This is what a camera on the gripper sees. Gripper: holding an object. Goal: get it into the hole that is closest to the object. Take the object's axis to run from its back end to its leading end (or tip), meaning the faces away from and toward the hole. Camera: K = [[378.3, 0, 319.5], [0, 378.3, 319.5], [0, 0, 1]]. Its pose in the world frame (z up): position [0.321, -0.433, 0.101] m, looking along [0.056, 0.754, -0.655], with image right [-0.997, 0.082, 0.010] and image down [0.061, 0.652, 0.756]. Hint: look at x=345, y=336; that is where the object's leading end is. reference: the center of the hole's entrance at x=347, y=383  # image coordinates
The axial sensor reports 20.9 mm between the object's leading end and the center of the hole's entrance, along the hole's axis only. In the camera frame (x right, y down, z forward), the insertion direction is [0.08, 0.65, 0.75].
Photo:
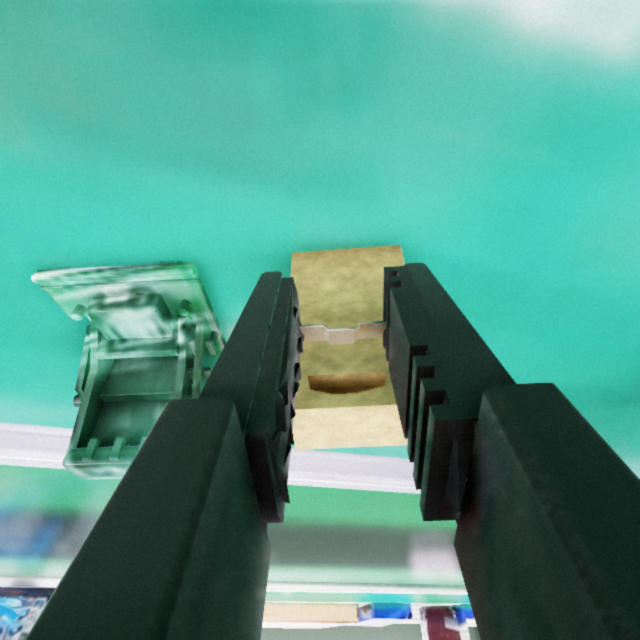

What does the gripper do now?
Swing the object's back end 23° to the far side, pivoting on its leading end. Move the object 1.7 mm to the far side. Then slide it straight in.

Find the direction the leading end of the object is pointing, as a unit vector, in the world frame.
[0.01, 0.92, -0.39]

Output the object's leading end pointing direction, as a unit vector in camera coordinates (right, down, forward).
[0.06, 0.30, 0.95]

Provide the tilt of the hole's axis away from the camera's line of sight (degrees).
31

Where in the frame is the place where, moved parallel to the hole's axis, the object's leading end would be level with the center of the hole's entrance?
x=348, y=389

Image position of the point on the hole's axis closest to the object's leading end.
x=344, y=329

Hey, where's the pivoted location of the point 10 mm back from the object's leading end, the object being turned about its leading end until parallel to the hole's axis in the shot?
x=343, y=302
